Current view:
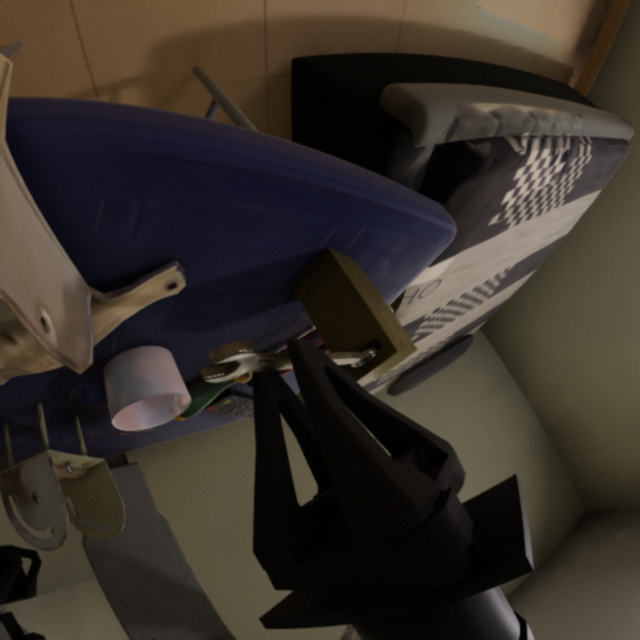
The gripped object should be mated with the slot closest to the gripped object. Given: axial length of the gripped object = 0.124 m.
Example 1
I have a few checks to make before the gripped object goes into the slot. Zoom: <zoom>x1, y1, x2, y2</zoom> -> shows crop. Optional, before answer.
<zoom>300, 310, 400, 410</zoom>
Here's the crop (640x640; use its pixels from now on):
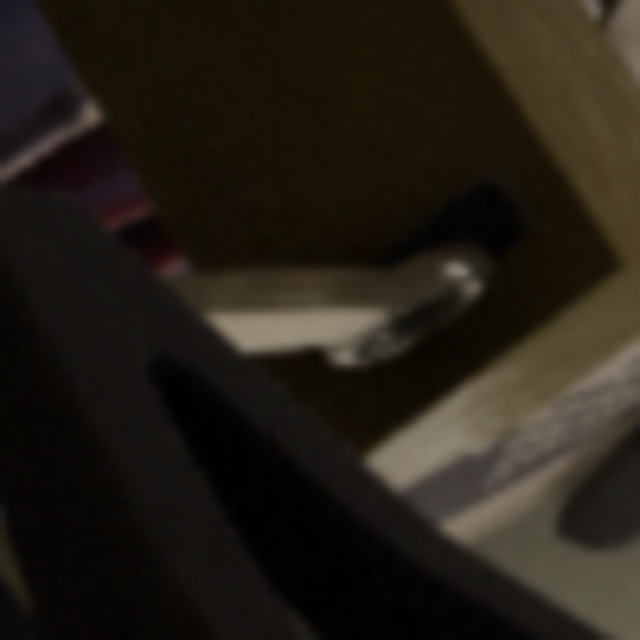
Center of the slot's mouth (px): [430, 262]
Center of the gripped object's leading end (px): [446, 302]
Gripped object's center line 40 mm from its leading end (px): [241, 315]
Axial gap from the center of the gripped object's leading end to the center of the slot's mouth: 1 mm
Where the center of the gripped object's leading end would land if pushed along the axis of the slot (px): [449, 302]
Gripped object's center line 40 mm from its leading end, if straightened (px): [235, 323]
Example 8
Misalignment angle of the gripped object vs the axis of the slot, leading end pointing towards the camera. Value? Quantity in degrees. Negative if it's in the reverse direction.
-1
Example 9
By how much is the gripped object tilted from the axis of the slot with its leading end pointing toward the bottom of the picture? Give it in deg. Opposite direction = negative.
+1
